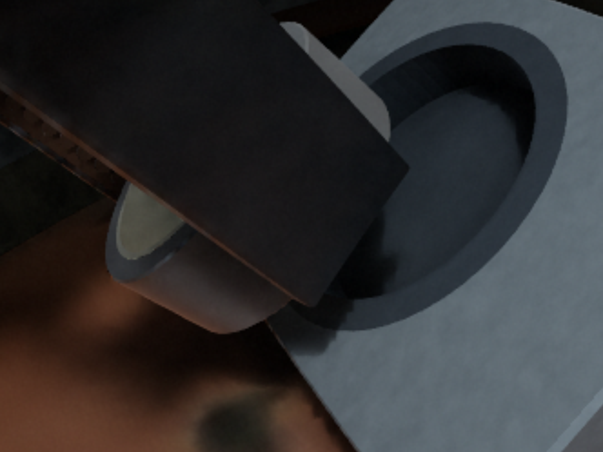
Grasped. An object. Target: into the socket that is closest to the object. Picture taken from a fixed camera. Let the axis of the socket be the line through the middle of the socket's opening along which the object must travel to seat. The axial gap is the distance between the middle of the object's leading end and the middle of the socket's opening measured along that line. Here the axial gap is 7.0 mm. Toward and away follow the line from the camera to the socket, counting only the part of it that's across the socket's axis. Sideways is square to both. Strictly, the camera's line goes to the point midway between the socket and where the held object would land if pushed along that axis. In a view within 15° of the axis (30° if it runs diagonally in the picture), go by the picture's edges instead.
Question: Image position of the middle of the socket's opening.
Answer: (400, 160)
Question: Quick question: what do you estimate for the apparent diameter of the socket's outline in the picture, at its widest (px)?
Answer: 302 px
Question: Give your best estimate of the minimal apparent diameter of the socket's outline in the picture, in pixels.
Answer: 181 px
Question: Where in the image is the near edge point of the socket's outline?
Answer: (491, 217)
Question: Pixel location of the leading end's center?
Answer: (279, 203)
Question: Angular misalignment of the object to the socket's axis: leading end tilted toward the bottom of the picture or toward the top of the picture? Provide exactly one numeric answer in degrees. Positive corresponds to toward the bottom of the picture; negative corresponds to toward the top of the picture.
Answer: 3
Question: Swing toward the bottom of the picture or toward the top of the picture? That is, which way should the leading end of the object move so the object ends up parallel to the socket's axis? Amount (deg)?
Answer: up, 3 deg
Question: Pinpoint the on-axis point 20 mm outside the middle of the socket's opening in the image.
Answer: (312, 89)
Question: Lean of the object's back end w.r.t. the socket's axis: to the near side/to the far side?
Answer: far side
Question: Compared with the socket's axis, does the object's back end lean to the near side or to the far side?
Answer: far side
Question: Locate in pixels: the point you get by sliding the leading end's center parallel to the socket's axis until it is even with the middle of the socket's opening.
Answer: (309, 222)
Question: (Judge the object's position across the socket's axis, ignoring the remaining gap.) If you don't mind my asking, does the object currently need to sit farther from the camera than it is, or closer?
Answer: closer
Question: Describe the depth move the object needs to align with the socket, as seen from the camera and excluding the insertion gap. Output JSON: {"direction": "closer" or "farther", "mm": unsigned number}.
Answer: {"direction": "closer", "mm": 9.9}
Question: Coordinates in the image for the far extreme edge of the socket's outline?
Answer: (333, 122)
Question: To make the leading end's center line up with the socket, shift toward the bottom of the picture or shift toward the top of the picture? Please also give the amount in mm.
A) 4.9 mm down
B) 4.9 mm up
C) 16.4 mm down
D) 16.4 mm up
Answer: D
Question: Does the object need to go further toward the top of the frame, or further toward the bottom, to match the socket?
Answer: Further toward the top
